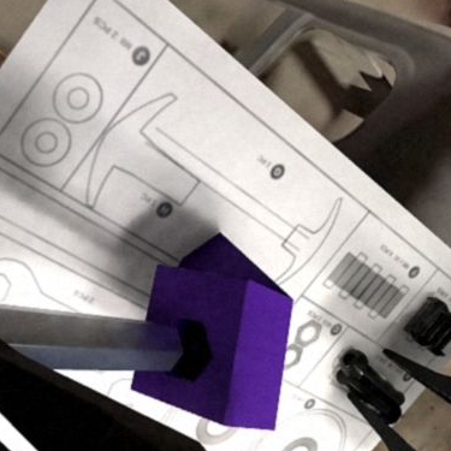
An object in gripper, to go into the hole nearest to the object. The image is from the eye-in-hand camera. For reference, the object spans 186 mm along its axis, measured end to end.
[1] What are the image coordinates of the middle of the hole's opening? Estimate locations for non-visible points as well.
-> (183, 348)

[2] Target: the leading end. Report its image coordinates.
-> (163, 346)

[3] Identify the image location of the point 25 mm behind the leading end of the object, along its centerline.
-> (123, 343)

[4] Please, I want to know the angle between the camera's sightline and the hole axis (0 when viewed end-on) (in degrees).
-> 33

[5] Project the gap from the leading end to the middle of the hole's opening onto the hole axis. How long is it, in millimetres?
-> 4 mm

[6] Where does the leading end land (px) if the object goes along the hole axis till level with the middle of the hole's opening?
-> (168, 347)

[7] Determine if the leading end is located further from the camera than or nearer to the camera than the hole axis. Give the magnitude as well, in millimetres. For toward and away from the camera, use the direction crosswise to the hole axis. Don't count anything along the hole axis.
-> 7 mm further

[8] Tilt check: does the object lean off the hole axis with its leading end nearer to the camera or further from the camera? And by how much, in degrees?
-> 1° further

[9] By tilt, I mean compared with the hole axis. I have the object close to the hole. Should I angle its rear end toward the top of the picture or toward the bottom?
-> Top

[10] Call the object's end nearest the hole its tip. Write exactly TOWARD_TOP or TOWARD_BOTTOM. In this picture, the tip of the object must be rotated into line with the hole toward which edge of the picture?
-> TOWARD_BOTTOM
